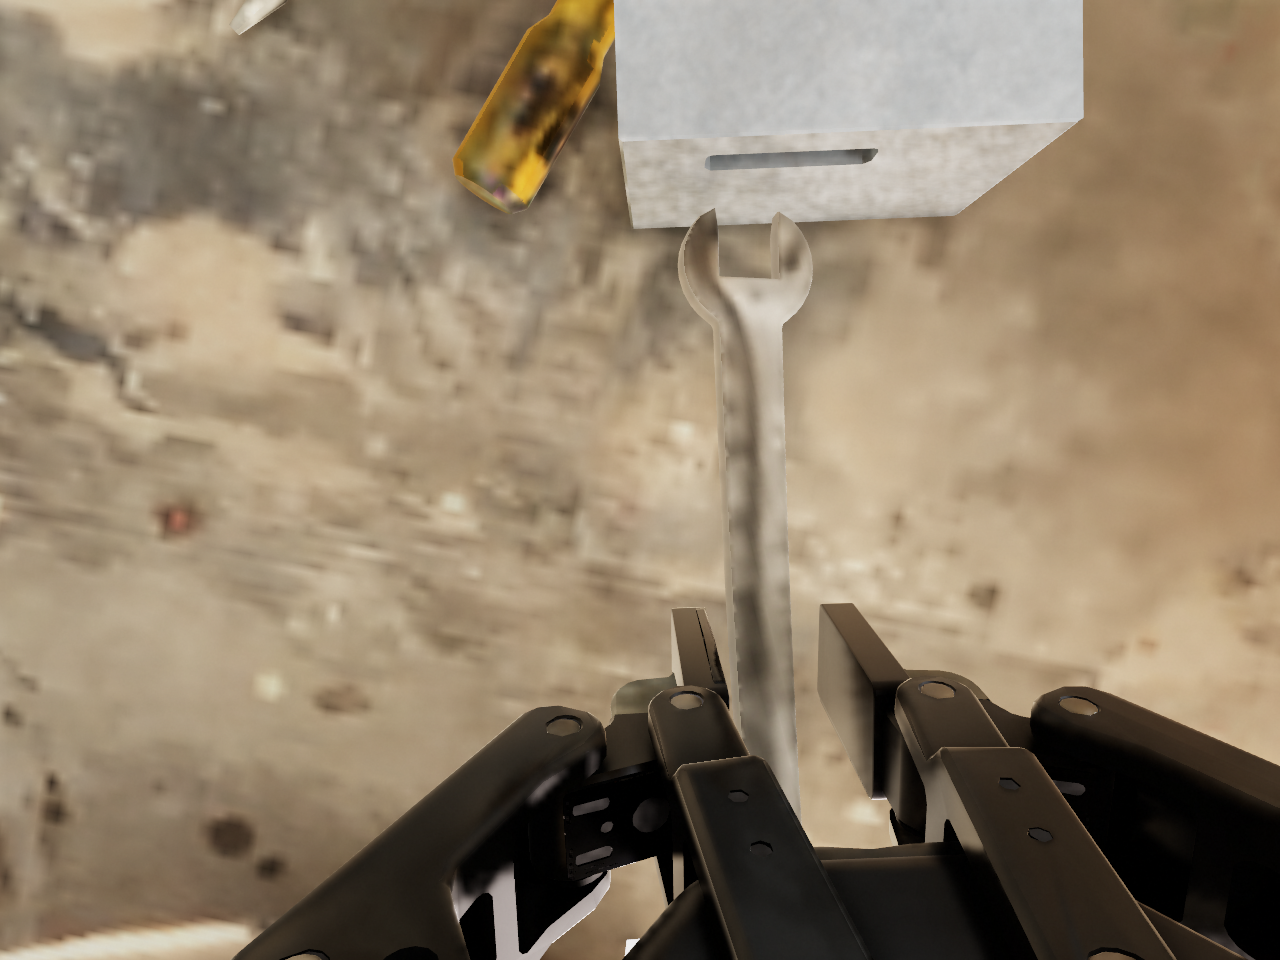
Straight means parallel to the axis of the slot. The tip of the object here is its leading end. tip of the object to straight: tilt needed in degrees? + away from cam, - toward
-10°
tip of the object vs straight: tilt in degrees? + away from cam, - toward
+10°
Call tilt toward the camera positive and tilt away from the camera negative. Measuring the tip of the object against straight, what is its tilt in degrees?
-10°
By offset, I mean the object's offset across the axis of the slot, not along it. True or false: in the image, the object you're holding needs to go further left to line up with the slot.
False
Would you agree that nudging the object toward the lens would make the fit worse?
No
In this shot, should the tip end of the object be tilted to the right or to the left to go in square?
It should be tilted to the right.
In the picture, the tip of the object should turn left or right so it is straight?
right
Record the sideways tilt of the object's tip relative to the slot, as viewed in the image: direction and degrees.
Left, 2°
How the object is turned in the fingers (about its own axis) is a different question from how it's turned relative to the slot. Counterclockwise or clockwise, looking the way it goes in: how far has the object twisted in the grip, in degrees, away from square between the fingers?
clockwise, 10 degrees
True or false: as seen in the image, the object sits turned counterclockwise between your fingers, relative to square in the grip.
False
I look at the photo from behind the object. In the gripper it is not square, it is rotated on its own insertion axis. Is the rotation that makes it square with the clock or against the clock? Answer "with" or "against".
against
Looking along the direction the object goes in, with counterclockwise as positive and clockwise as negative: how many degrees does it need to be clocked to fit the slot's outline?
13°
